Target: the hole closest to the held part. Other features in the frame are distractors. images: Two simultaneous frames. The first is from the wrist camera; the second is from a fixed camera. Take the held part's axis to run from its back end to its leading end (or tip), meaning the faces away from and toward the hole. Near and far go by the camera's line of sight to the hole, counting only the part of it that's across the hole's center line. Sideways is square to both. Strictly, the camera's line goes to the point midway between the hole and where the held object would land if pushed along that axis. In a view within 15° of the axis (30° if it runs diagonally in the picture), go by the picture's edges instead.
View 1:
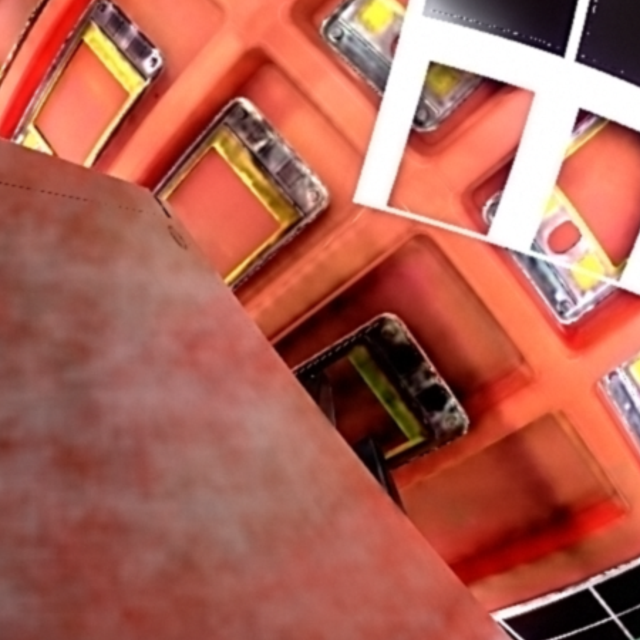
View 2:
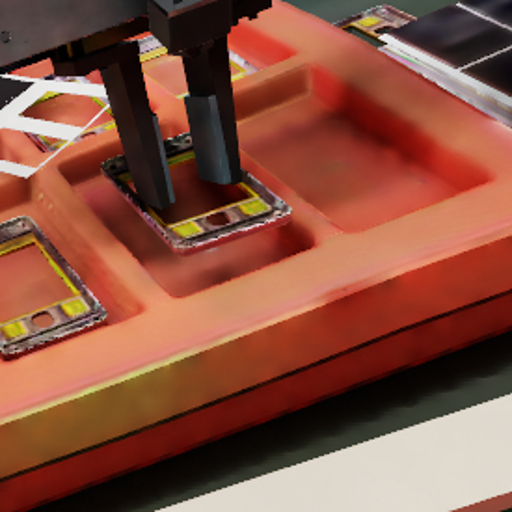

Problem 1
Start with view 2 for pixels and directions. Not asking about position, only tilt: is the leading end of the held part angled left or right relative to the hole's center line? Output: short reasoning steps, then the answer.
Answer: Leading end at [188, 194]
10 mm back along its center line: [187, 174]
If it were straight, that would be at [188, 175]
The difference has a component of 1.1 px left
At about 2.44 px/mm, that's 1.1 / 2.44 = 0.5 mm
Its back end leans asin(0.5 / 10) = 3° that way, so its leading end points right
Answer: right
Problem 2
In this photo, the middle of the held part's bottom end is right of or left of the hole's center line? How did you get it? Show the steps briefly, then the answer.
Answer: Leading end at [188, 194], hole at [173, 199]
Gap along the axis ≈ 6.0 mm
Pushed straight in, it lands at [189, 205]
Its miss has a component of 15.8 px right
Scale that way ≈ 2.35 px/mm
Offset = 15.8 / 2.35 = 6.7 mm
Answer: right
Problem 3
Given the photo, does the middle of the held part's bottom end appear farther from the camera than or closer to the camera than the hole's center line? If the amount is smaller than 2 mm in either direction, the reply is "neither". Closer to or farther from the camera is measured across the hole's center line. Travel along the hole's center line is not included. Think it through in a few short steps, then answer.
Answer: View 2: leading end at [188, 194], hole at [173, 199]
View 1: leading end at [318, 431], hole at [335, 405]
Let g be the gap along the axis, d the offset away from view 2's camera, and s the offset to the right in view 2
s ≈ 6.7 mm
In view 2 it looks 1.5 mm out along the axis: 0.83 g + 0.56 d = 1.5
In view 1 it looks 11.0 mm out along the axis: 0.59 g - 0.49 d + 0.65 s = 11.0
Solving: g = 6.0 mm, d = -6.3 mm
Answer: closer
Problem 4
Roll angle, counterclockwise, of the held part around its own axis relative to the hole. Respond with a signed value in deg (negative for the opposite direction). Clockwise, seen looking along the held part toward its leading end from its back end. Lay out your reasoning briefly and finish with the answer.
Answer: Across its leading end, its midline runs from [135, 212] to [242, 176]
Matched to the hole, that would run from [137, 214] to [240, 174]
So it's rolled about 5° clockwise
Answer: -5
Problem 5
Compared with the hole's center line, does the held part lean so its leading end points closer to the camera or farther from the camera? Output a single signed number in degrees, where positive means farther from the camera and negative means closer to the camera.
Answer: -4
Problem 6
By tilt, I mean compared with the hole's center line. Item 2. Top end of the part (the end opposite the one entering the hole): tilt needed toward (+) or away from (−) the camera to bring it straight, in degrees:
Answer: 4°
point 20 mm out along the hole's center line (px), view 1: [318, 437]
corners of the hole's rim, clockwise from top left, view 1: [176, 414], [419, 221], [542, 377], [277, 519]
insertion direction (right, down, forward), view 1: [0.32, -0.28, 0.91]
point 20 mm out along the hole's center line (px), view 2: [171, 161]
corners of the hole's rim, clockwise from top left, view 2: [51, 165], [170, 120], [323, 242], [176, 297]
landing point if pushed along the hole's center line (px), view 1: [323, 422]
